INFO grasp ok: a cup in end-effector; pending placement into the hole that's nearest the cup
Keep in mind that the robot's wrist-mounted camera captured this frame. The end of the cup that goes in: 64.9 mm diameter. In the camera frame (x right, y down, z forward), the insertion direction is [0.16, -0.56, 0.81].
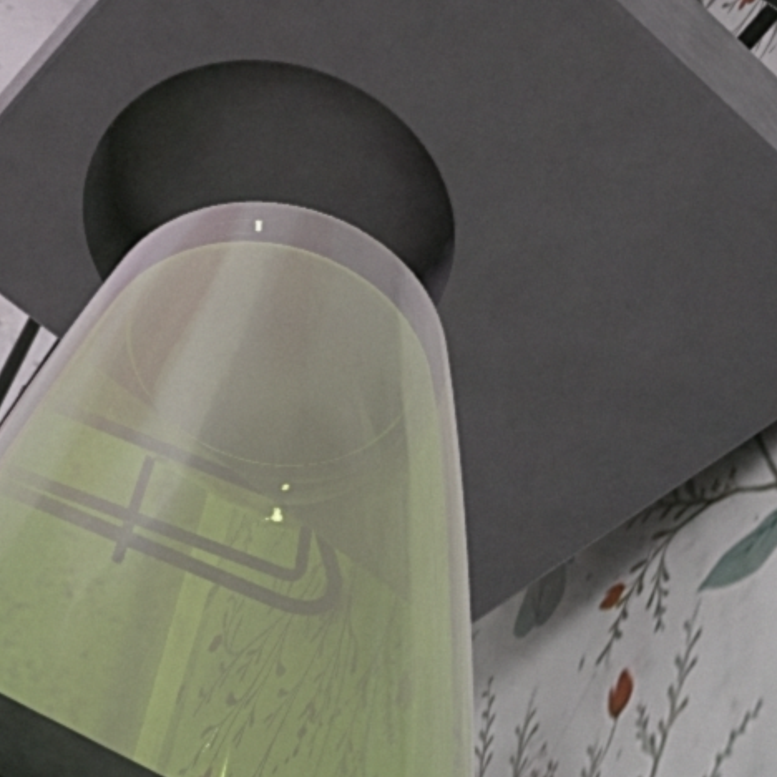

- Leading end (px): [271, 347]
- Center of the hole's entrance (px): [265, 232]
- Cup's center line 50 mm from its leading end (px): [219, 547]
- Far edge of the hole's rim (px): [225, 376]
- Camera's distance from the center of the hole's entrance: 29.2 cm
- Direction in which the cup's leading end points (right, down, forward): [0.16, -0.57, 0.81]
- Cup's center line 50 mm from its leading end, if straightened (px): [218, 545]
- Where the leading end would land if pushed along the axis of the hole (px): [295, 258]

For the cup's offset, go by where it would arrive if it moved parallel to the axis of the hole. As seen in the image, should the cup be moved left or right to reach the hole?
Left

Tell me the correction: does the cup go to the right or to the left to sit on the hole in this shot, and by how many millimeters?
To the left, 6.6 millimeters

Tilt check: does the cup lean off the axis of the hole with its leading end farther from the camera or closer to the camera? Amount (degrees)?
0°

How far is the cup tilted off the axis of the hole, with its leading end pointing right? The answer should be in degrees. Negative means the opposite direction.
0

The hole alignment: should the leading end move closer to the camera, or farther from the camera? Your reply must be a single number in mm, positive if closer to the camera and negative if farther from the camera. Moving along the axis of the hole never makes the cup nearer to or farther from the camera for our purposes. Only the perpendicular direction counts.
3.6
